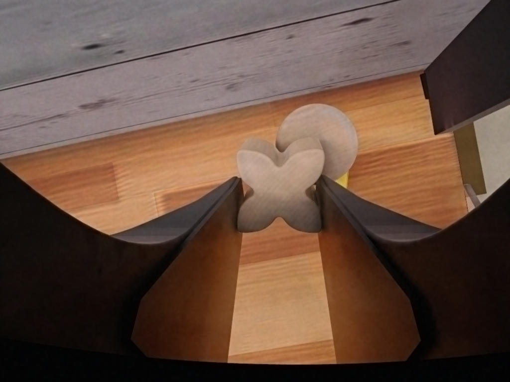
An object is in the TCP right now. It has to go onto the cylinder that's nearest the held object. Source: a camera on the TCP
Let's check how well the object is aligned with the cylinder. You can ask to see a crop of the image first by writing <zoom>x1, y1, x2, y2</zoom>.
<zoom>170, 70, 400, 300</zoom>
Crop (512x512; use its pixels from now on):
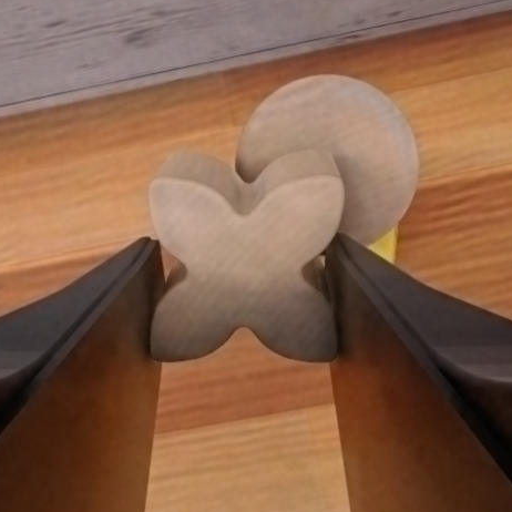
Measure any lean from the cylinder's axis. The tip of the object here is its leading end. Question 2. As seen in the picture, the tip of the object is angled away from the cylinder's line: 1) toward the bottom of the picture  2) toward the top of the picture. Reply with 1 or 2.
2
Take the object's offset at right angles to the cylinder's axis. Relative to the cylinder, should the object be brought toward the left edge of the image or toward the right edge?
It should be brought toward the right edge.
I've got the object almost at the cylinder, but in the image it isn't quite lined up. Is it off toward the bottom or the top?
bottom
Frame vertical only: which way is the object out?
Toward the bottom
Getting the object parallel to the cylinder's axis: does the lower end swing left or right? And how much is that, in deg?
1 deg right
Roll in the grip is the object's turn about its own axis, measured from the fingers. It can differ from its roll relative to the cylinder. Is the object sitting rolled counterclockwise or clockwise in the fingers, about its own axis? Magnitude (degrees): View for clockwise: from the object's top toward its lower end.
1 deg clockwise
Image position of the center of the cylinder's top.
(326, 164)
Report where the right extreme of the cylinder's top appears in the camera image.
(420, 163)
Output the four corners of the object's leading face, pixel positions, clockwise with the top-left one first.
(163, 150), (333, 148), (330, 308), (168, 307)
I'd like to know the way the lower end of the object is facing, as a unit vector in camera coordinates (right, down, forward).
[0.09, -0.25, 0.96]
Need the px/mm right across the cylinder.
6.6
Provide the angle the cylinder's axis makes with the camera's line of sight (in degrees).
8
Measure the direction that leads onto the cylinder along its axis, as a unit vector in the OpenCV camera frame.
[0.10, 0.03, 0.99]
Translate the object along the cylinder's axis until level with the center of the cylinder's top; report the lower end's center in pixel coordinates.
(249, 232)
